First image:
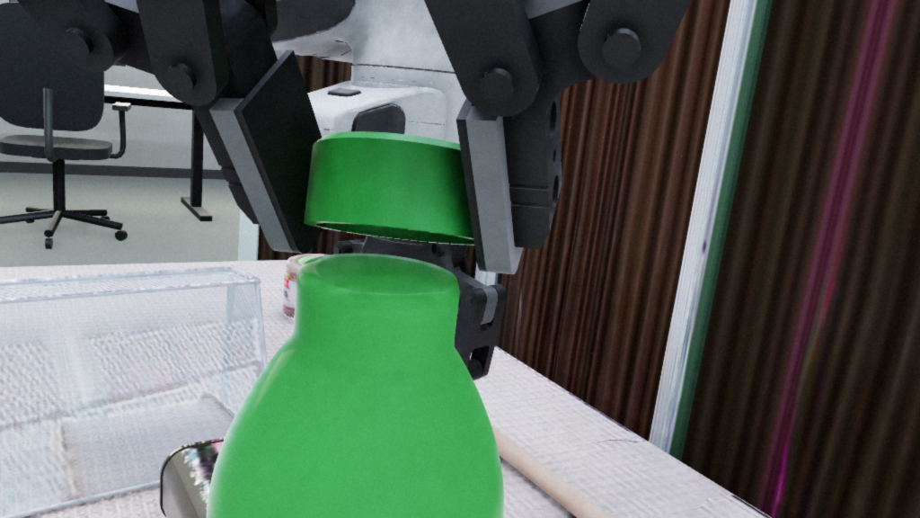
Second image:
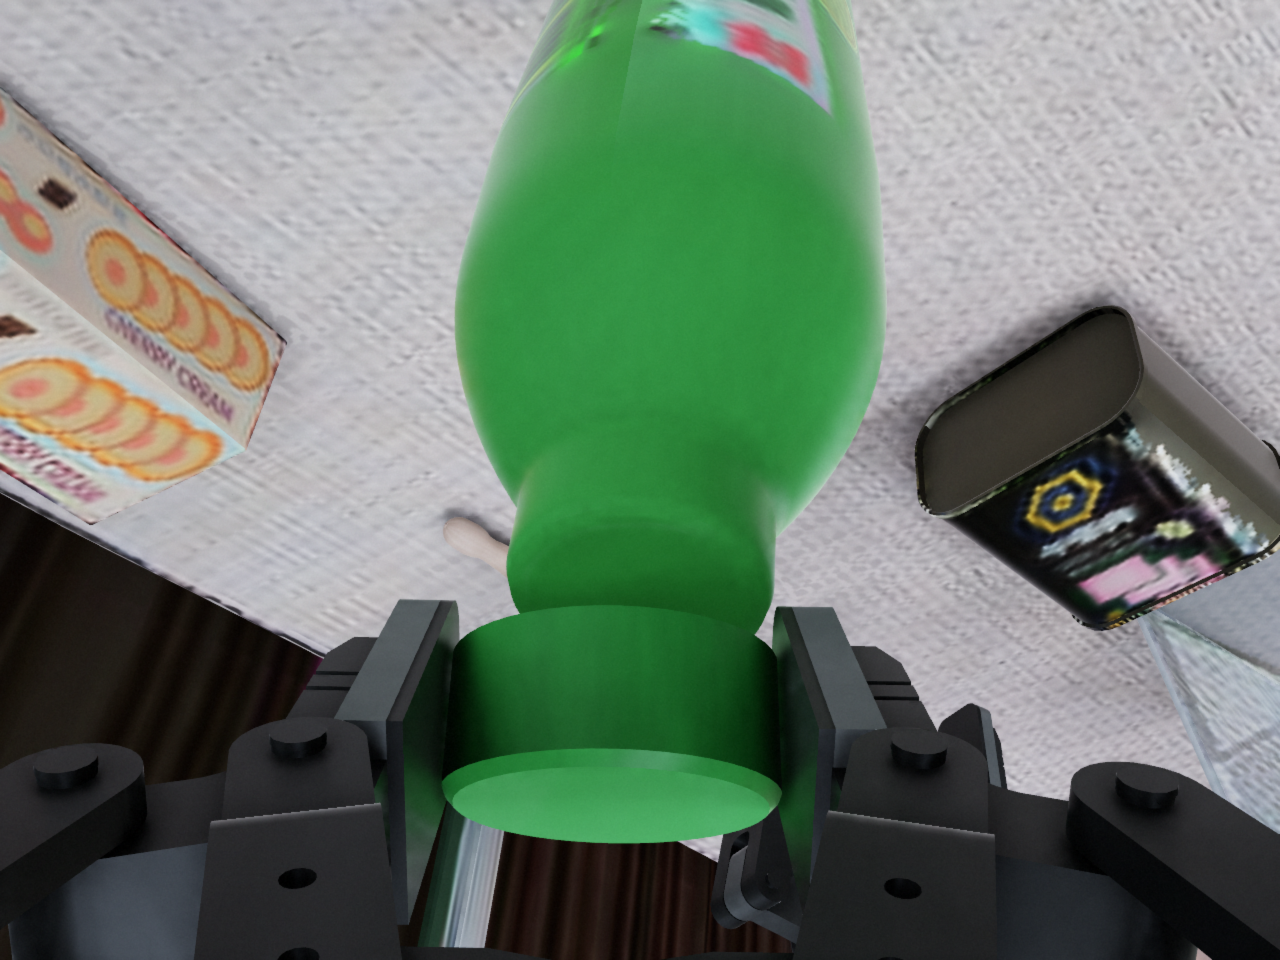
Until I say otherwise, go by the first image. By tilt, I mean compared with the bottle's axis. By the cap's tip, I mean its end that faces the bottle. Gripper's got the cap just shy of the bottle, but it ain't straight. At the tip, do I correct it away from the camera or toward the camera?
Away

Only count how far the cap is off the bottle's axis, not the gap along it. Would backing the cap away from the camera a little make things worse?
Yes

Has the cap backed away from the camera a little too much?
Yes

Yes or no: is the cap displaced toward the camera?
No

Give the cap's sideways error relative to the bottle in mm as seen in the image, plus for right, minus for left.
+3.3 mm
